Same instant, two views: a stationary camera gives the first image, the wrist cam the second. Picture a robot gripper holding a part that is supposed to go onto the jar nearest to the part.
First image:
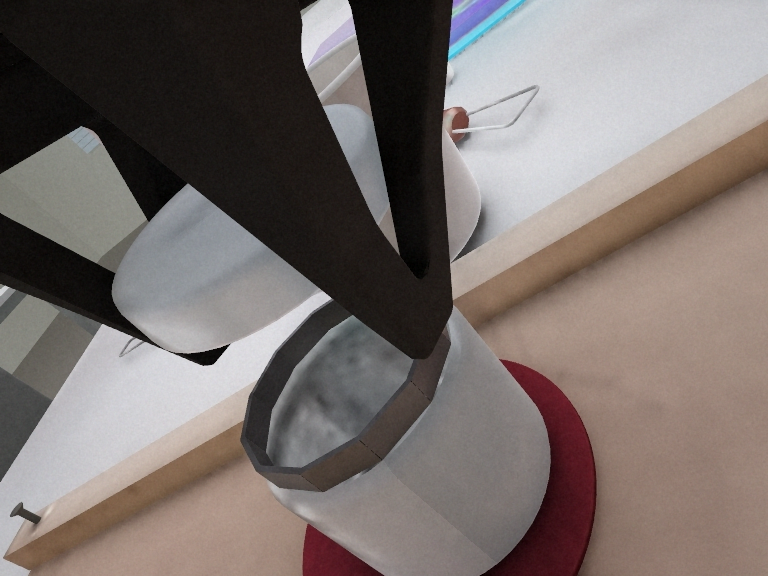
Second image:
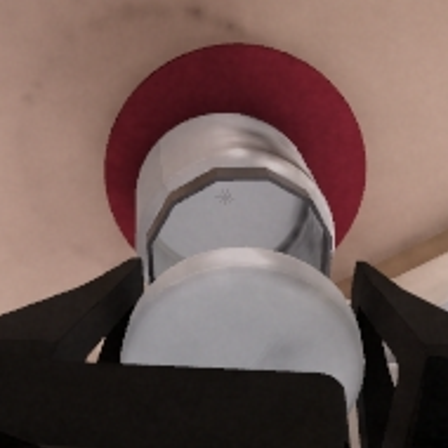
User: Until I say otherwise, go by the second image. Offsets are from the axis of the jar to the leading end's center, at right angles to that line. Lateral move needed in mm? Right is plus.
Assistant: 4.7 mm
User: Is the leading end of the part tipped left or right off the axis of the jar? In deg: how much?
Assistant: Right, 8°
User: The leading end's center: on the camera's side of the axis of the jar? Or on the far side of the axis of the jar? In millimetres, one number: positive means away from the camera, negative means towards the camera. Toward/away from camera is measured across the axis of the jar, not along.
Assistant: 9.7
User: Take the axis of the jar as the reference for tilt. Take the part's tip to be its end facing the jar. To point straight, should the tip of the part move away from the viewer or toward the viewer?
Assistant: toward
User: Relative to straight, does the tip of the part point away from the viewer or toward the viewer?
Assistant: away
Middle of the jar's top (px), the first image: [331, 362]
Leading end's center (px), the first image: [267, 234]
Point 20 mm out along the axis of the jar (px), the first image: [270, 305]
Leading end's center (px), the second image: [245, 352]
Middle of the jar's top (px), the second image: [242, 264]
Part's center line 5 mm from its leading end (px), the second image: [244, 363]
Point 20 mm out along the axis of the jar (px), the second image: [251, 298]
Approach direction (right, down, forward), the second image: [-0.22, -0.53, 0.82]
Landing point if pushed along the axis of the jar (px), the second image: [233, 296]
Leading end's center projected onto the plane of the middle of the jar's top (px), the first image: [356, 325]
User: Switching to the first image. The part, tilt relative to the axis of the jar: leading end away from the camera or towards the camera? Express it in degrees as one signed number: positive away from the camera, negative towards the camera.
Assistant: 8
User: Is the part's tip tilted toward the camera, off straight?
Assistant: No.
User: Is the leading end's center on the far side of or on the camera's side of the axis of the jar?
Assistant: Far side
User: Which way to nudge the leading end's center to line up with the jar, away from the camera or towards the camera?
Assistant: Towards
